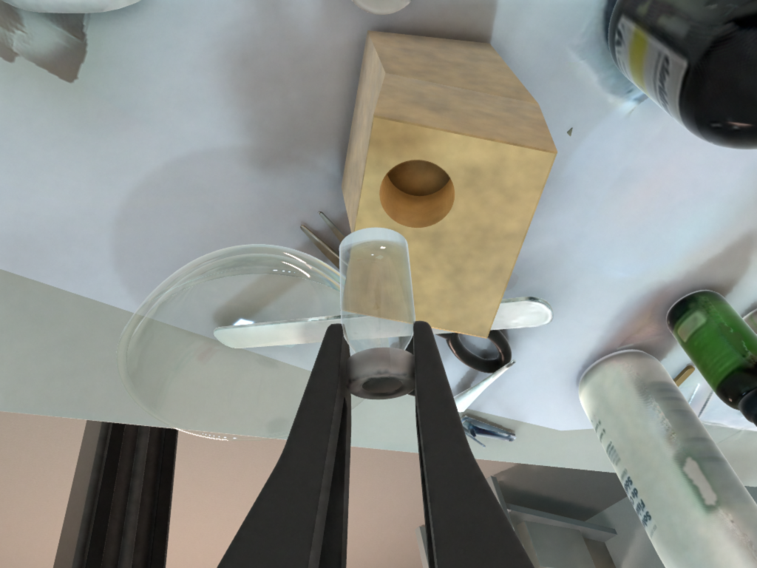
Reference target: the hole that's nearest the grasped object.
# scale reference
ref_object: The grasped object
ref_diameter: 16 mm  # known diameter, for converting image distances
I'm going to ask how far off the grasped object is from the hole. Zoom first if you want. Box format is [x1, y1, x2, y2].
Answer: [140, 40, 560, 460]
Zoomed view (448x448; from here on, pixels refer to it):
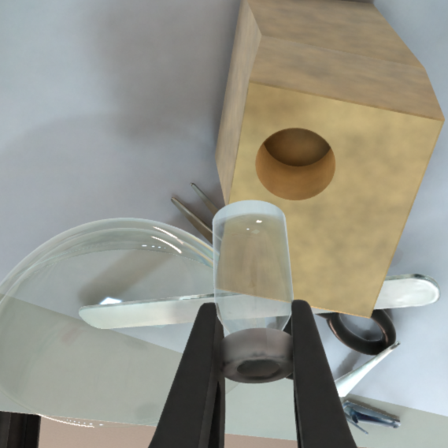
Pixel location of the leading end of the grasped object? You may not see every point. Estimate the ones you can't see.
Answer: (249, 222)
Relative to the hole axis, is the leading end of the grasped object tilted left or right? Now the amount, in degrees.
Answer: 10° left
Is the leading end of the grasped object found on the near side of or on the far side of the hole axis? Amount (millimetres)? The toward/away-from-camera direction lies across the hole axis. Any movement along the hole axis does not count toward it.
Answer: 3.6 mm to the near side
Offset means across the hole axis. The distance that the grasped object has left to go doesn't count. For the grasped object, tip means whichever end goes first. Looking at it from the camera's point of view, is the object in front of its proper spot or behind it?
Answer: front
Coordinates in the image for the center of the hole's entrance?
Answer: (295, 165)
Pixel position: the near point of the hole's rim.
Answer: (300, 128)
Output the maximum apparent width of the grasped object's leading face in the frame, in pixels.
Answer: 73
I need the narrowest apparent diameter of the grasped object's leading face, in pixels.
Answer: 44
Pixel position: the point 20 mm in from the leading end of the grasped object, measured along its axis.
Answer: (254, 303)
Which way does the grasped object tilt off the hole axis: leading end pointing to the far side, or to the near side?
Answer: Near side
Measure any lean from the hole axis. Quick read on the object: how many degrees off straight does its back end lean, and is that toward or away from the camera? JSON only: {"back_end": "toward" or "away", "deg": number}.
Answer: {"back_end": "away", "deg": 21}
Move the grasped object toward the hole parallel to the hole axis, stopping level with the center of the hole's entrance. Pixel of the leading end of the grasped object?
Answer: (262, 149)
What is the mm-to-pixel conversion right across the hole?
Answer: 3.7
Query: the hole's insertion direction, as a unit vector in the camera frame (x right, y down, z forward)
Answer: [0.09, -0.58, 0.81]
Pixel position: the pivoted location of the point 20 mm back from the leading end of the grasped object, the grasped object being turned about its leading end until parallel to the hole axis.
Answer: (238, 278)
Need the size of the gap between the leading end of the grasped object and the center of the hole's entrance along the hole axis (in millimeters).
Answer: 36.8
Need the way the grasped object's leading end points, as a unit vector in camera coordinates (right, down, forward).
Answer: [-0.05, -0.84, 0.54]
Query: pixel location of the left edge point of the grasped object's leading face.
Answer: (212, 223)
